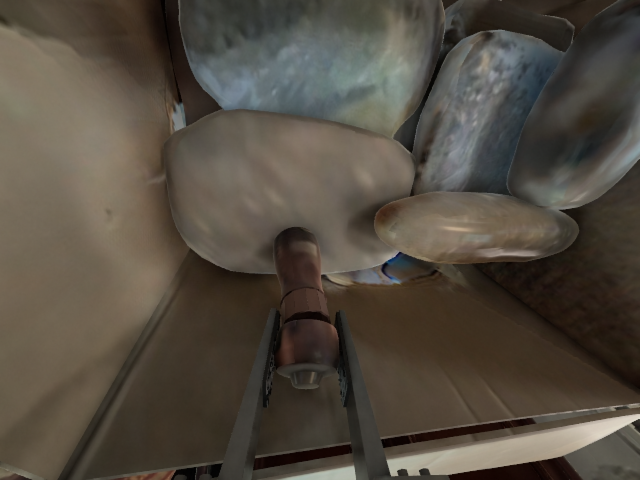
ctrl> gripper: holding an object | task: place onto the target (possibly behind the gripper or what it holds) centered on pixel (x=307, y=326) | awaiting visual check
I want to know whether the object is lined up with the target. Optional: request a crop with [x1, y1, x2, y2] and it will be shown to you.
[240, 300, 370, 430]
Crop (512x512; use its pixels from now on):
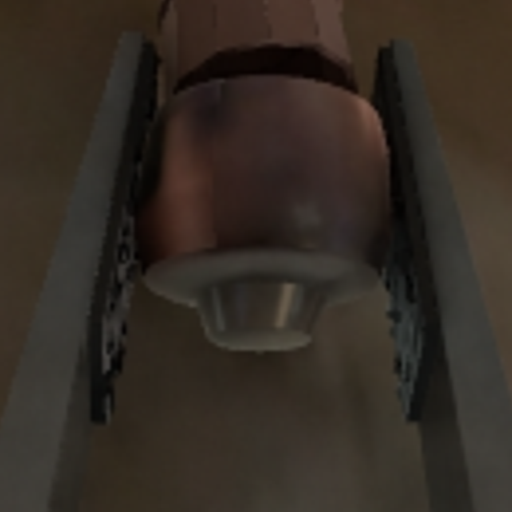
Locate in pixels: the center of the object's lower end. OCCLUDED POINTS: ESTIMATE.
(267, 127)
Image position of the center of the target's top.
(264, 106)
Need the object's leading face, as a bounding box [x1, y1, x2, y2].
[152, 74, 380, 170]
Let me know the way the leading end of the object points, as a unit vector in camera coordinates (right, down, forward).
[-0.01, -0.70, 0.71]
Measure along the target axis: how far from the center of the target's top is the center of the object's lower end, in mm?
5.9 mm
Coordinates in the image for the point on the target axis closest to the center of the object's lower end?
(268, 135)
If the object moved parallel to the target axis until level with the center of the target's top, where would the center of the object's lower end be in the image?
(262, 97)
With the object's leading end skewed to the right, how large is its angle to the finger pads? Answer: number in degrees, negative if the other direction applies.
0.4
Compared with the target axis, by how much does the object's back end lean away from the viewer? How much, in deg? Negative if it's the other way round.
12.4
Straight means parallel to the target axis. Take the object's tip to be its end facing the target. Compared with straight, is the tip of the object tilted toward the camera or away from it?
The tip is tilted 12.4° toward the camera.
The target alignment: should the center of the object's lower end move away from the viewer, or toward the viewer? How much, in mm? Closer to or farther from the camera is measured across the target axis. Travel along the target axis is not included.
2.3 mm away
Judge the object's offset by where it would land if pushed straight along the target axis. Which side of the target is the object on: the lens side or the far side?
the lens side
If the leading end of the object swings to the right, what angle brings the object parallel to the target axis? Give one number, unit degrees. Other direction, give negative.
-9.8
